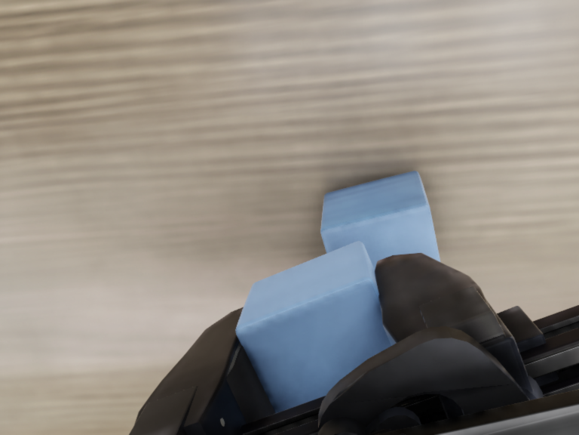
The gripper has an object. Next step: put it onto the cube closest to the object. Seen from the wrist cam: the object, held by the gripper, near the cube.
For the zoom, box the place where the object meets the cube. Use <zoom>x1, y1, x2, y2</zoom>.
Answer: <zoom>160, 85, 510, 435</zoom>
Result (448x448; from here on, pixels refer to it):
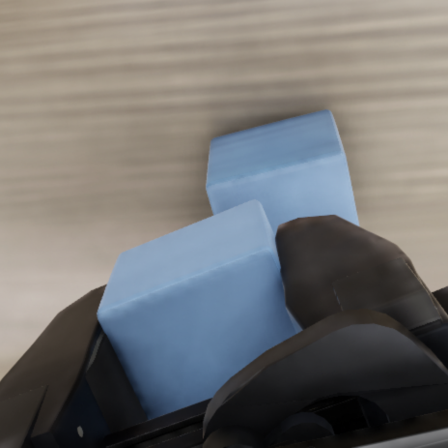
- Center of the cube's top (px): (288, 229)
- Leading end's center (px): (215, 291)
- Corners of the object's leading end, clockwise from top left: (115, 254), (257, 195), (315, 327), (175, 379)
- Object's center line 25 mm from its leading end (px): (214, 352)
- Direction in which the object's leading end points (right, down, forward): [0.07, -0.23, 0.97]
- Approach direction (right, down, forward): [0.08, -0.40, 0.91]
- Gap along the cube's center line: 19.4 mm
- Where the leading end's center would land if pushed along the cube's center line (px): (217, 241)
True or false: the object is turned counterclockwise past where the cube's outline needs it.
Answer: True
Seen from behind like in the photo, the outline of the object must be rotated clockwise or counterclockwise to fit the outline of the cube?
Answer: clockwise
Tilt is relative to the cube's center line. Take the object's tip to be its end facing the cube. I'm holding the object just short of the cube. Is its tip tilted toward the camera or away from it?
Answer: Away from the camera.
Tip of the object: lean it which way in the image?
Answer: Right
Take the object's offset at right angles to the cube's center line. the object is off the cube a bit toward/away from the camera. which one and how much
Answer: away, 2.0 mm
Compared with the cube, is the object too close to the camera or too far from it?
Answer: Too far
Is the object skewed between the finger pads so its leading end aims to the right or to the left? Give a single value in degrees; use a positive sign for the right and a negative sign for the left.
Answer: +1
